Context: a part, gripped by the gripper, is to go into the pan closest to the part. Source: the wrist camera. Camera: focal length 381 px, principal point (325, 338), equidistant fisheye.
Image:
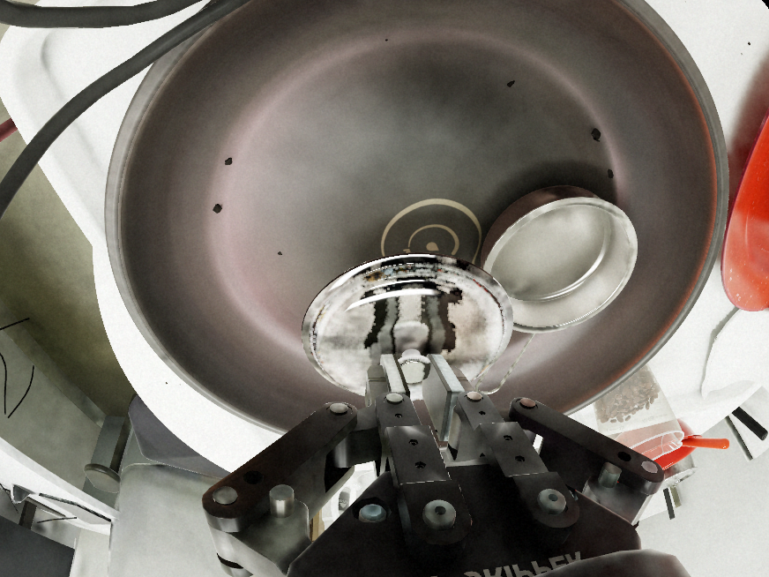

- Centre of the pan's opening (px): (448, 322)
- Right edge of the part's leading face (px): (513, 321)
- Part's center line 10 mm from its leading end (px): (411, 357)
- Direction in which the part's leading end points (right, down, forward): [0.05, -0.75, 0.66]
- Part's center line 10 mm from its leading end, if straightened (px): (411, 357)
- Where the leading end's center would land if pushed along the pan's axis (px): (407, 329)
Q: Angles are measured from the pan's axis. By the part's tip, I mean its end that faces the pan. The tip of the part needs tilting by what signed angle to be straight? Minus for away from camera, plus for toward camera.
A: +2°
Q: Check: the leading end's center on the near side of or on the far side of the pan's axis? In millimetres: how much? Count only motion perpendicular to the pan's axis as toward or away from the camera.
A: 0 mm
